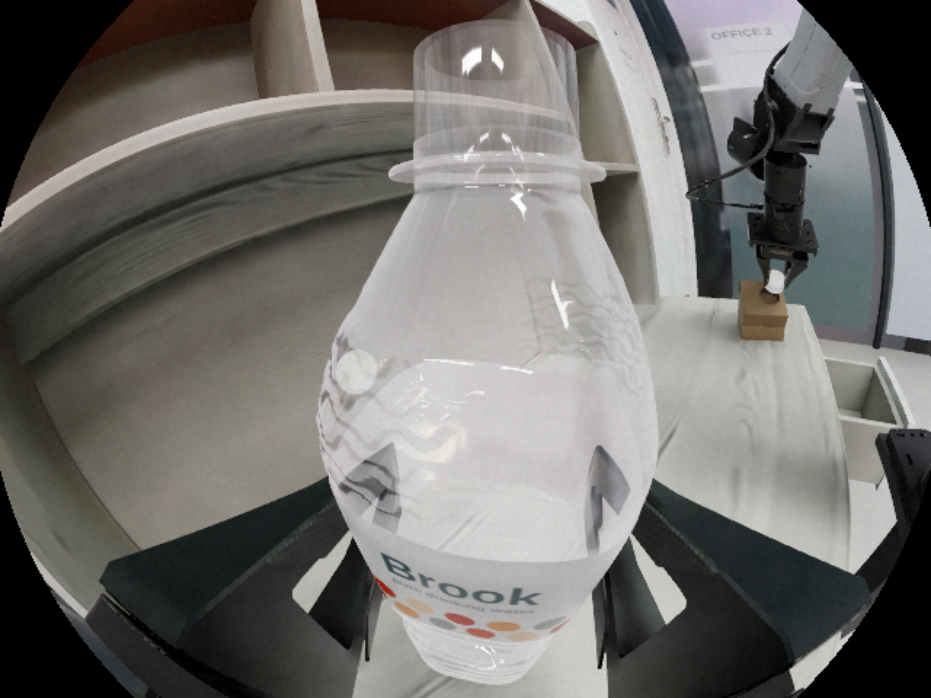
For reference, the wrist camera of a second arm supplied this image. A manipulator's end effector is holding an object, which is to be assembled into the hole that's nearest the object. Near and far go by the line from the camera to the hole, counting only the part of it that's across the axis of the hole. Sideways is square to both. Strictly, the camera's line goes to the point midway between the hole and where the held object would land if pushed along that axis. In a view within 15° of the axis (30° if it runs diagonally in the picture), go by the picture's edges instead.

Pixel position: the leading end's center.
[774, 286]

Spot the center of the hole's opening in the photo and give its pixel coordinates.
[769, 295]

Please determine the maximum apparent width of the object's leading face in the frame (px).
19

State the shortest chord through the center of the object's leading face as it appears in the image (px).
14

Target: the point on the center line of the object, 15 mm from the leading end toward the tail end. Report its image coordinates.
[775, 279]

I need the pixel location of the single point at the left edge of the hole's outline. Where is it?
[759, 292]

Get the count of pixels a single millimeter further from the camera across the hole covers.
0.5

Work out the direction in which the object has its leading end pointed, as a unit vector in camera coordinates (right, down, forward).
[0.49, 0.58, 0.65]

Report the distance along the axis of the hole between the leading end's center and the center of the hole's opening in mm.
Unclear from this far: probably 0 to 27 mm. A closer look would help.

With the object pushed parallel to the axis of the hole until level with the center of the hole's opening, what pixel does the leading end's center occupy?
[772, 291]
